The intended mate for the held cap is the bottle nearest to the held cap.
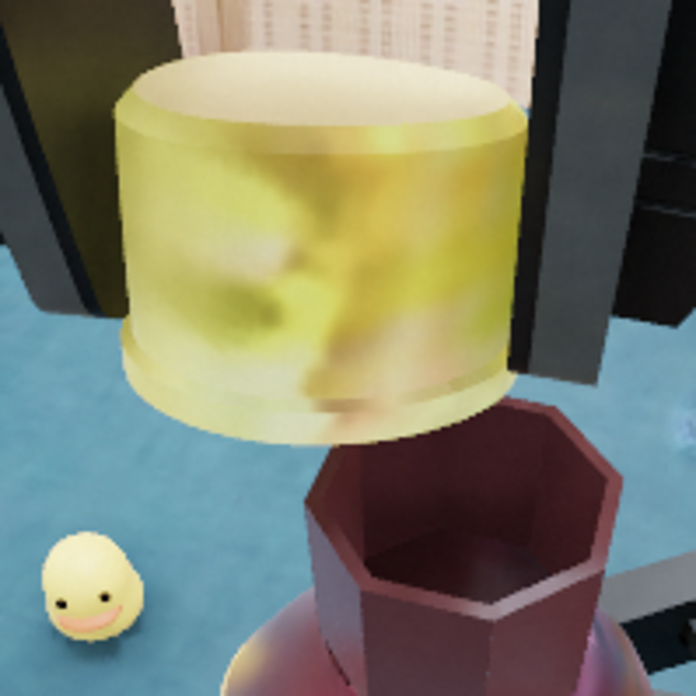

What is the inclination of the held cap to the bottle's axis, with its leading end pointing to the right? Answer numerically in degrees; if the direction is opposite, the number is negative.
-3
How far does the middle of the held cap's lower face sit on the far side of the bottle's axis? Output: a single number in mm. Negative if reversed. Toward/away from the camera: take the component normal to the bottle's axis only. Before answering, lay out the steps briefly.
Leading end at [320, 350], bottle at [467, 489]
Gap along the axis ≈ 9.2 mm
Pushed straight on, it lands at [326, 431]
Its miss has a component of 60.5 px further from the camera
Scale that way ≈ 7.94 px/mm
Offset = 60.5 / 7.94 = 7.6 mm
Answer: 7.6
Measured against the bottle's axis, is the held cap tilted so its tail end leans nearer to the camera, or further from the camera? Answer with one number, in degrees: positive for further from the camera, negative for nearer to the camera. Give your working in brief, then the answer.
If it were straight, the held cap would be seen about 52° from end-on
It's seen about 64° from end-on
Its tail end leans 64 - 52 = 12° further from the camera, so its leading end points nearer to the camera
Answer: 12
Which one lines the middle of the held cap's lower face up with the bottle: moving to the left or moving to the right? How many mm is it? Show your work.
Leading end at [320, 350], bottle at [467, 489]
Gap along the axis ≈ 9.2 mm
Pushed straight on, it lands at [326, 431]
Its miss has a component of 140.4 px to the left
Scale that way ≈ 11.39 px/mm
Offset = 140.4 / 11.39 = 12.3 mm
Answer: 12.3 mm right
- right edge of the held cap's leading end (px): [516, 357]
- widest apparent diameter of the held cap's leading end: 392 px
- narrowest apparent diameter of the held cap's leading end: 174 px
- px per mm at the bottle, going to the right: 11.7
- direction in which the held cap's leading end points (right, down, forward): [-0.10, 0.80, 0.59]
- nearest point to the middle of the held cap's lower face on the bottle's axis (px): [472, 407]
